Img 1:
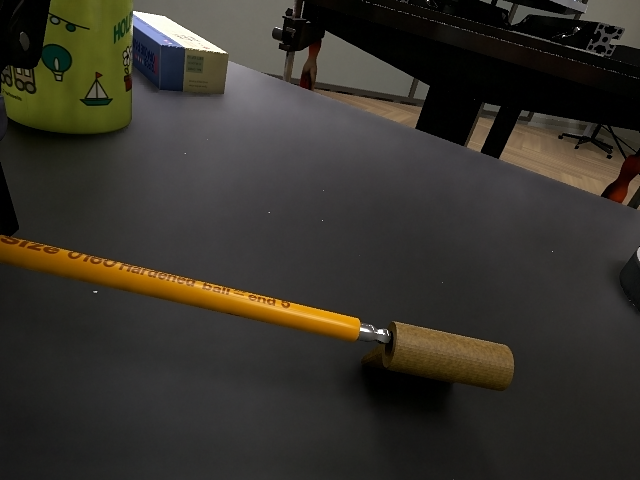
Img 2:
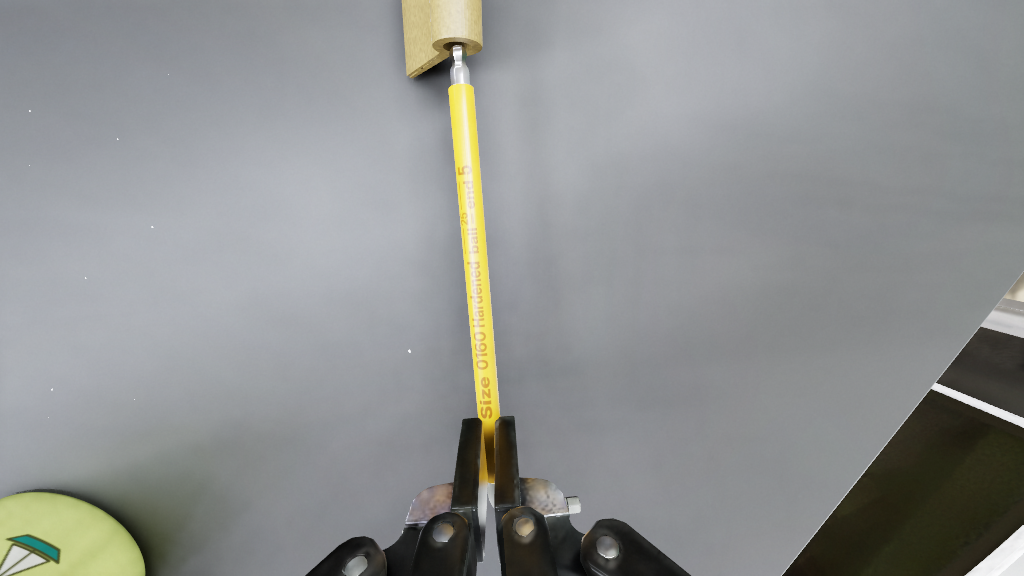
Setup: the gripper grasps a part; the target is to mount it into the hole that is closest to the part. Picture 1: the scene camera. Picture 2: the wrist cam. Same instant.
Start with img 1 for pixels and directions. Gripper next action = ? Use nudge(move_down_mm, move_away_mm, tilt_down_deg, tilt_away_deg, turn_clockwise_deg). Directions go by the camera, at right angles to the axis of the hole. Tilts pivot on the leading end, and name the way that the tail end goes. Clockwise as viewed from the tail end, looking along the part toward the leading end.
nudge(2.0, 2.2, 1, 5, 0)
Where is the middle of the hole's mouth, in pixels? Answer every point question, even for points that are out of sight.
(389, 344)
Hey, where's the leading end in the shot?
(388, 337)
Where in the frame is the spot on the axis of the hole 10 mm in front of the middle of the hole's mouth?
(359, 338)
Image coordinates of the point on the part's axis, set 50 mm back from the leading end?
(237, 303)
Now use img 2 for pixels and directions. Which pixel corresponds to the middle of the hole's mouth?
(457, 47)
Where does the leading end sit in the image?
(457, 47)
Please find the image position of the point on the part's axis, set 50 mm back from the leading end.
(472, 218)
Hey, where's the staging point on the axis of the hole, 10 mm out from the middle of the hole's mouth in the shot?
(458, 83)
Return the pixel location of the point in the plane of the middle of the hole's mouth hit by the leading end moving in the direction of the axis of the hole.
(457, 43)
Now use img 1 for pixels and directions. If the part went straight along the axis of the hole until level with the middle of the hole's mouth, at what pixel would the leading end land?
(392, 338)
